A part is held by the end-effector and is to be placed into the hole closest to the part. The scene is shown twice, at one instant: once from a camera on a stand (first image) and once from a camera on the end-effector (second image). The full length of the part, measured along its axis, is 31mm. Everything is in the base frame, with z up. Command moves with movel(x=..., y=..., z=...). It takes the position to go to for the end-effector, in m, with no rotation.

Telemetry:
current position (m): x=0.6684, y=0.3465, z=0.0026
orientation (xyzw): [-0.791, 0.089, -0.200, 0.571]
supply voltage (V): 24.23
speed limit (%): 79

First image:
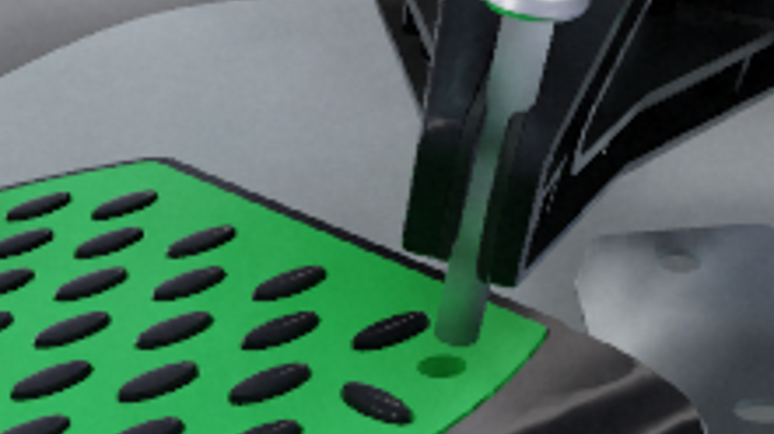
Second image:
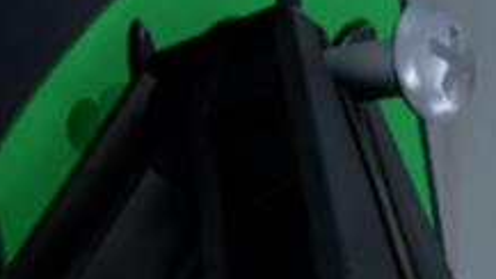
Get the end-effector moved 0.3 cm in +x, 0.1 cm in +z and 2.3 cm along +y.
movel(x=0.6714, y=0.3695, z=0.0036)

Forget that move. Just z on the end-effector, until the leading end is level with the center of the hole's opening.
movel(x=0.6684, y=0.3465, z=-0.0010)
